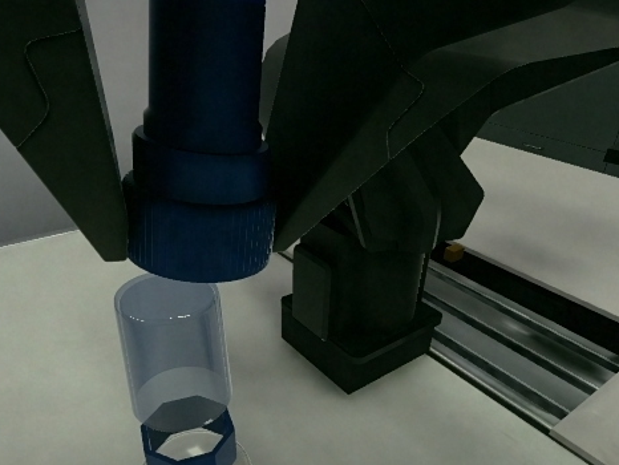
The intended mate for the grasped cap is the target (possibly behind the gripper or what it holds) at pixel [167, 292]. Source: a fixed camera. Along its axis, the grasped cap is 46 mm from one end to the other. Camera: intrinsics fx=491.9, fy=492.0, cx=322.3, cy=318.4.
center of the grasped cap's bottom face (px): (199, 250)
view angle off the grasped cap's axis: 65°
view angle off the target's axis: 59°
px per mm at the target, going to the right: 5.2
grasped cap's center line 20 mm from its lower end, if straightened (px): (189, 148)
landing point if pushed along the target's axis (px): (203, 282)
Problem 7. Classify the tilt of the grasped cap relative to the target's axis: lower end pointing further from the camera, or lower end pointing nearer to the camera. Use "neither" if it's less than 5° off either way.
neither
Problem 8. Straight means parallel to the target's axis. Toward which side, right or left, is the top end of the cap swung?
right
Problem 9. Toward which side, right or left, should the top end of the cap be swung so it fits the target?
left
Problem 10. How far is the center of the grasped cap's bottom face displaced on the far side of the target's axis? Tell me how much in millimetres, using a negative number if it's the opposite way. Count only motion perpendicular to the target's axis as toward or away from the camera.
2.3
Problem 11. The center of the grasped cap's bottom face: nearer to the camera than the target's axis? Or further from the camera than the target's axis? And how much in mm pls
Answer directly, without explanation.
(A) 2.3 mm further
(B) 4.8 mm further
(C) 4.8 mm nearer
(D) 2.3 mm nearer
A
